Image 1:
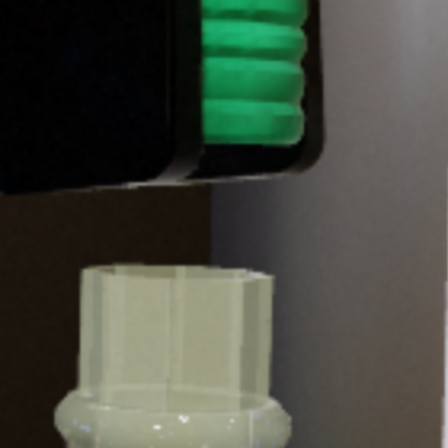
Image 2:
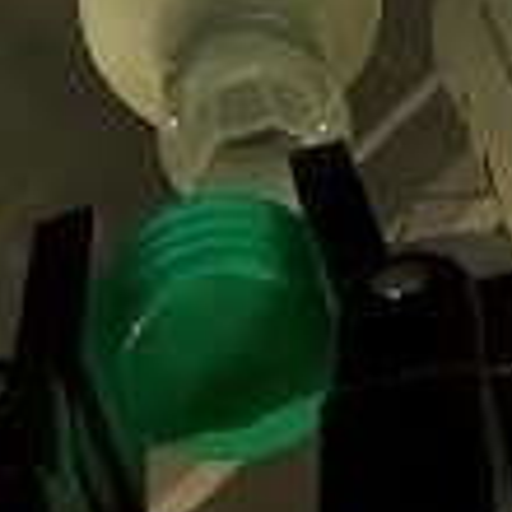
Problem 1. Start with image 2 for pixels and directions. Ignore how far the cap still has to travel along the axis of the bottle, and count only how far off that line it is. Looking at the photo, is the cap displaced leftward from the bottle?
Yes
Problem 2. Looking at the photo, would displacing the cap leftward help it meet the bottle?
No
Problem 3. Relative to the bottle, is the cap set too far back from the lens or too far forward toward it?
Too far back from the lens, 4 mm.
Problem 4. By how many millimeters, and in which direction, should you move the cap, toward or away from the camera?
4 mm toward the camera
